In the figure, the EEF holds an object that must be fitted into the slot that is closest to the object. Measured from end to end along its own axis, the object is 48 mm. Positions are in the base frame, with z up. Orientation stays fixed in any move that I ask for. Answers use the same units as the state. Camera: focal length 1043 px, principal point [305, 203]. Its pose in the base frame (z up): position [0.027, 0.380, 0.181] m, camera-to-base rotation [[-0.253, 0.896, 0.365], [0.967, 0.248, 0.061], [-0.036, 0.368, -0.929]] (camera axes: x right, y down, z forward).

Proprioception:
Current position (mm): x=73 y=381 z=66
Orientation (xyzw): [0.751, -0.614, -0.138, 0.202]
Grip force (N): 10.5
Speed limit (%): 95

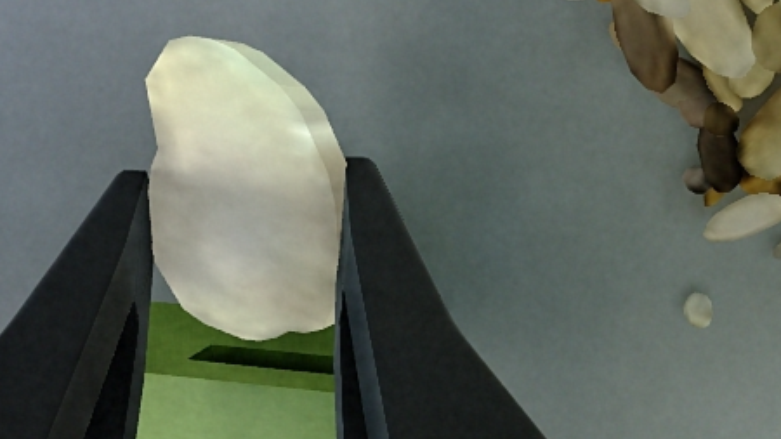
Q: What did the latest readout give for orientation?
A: [0.751, -0.614, -0.138, 0.202]
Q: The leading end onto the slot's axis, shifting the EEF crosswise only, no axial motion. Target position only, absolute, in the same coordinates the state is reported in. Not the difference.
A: x=72 y=382 z=63
